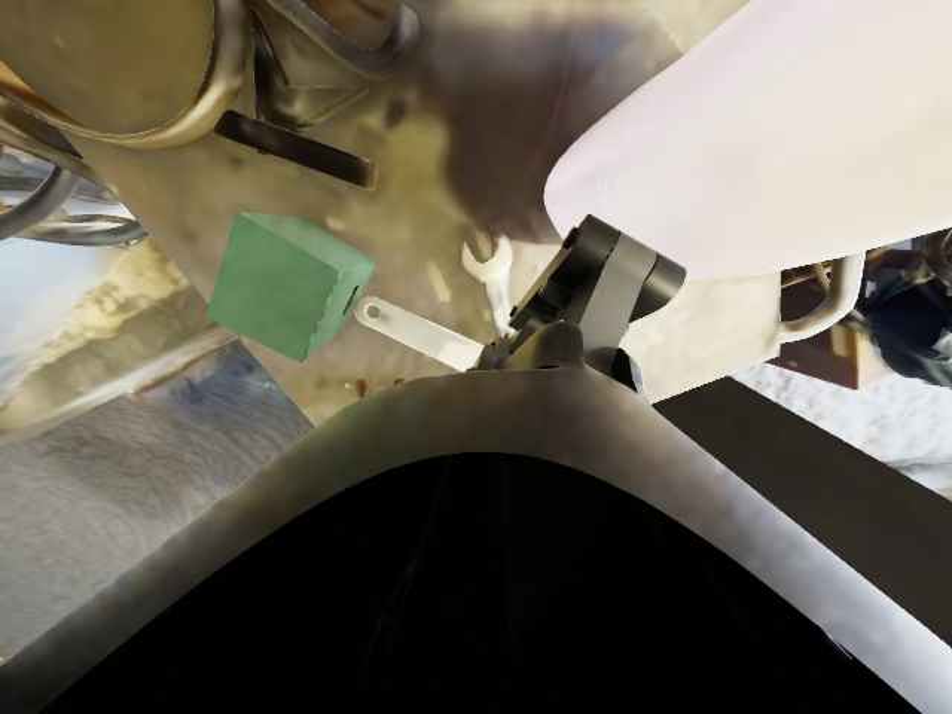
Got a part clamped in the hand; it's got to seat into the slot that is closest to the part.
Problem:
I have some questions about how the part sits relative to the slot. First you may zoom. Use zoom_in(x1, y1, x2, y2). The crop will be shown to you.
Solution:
zoom_in(310, 230, 460, 380)
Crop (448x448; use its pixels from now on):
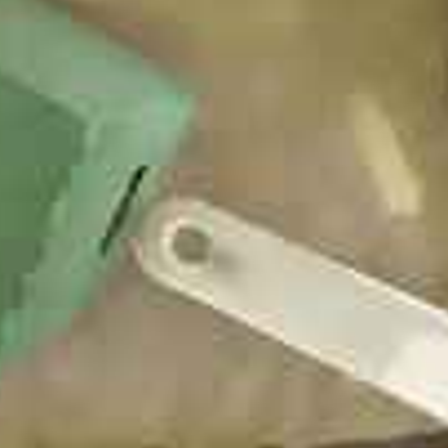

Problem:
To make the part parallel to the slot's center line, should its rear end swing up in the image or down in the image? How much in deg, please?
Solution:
4.4° down

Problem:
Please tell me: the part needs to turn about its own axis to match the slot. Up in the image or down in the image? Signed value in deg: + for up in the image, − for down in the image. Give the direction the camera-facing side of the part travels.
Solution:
-14.2

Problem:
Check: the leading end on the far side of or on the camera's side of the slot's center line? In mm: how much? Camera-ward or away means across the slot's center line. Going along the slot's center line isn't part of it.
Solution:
Can't tell exactly from this view: somewhere between 1.0 mm to the far side and 15.0 mm to the far side. I'd look again from closer, or from another side.

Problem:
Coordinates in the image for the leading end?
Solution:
(134, 219)

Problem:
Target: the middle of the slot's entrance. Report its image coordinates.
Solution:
(119, 214)

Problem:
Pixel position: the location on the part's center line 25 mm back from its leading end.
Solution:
(272, 284)

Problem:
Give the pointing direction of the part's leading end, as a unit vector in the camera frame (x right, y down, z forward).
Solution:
[-0.88, -0.41, -0.23]

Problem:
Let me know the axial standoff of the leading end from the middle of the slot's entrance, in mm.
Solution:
1.3

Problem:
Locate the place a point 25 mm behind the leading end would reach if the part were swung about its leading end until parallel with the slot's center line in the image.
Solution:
(268, 294)

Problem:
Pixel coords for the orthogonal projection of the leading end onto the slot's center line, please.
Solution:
(127, 218)

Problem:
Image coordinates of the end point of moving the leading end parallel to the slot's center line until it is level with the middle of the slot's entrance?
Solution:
(127, 215)

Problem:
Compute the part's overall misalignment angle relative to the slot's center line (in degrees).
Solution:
4.5
